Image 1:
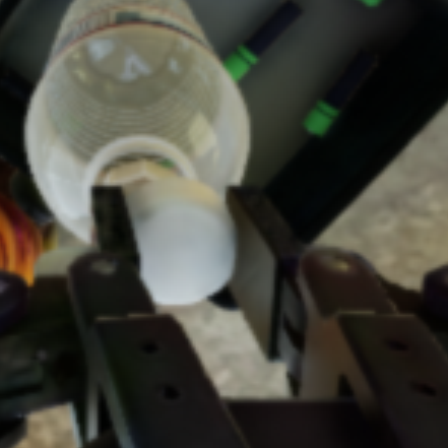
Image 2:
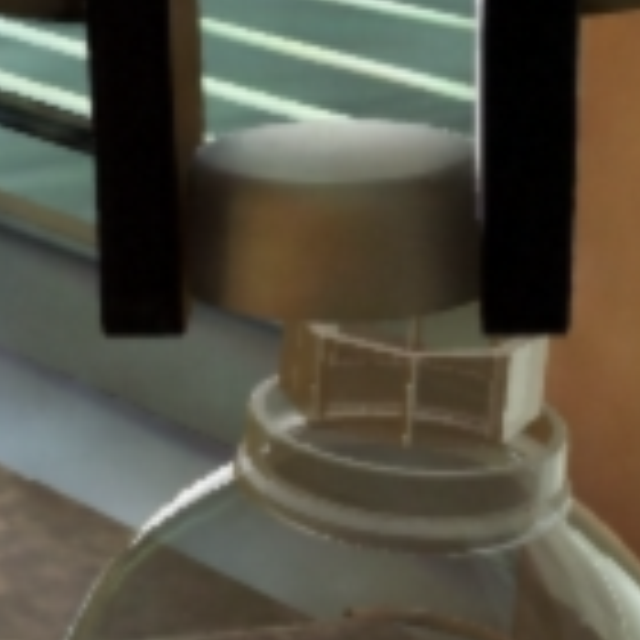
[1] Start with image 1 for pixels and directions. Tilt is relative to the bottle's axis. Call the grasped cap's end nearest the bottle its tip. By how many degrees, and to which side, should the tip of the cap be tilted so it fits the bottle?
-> 5° to the right
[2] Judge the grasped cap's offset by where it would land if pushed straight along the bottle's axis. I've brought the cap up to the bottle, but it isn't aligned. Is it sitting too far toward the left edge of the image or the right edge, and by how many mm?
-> The right edge, 6.1 mm
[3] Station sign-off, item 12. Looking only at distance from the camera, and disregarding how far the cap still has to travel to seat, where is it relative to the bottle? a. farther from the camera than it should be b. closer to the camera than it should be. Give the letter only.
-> a
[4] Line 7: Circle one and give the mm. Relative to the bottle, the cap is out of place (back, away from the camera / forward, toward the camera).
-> Back, away from the camera, 3.7 mm
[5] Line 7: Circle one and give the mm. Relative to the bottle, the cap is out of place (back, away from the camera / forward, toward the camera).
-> Back, away from the camera, 3.7 mm
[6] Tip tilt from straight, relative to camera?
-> 3° toward the camera.
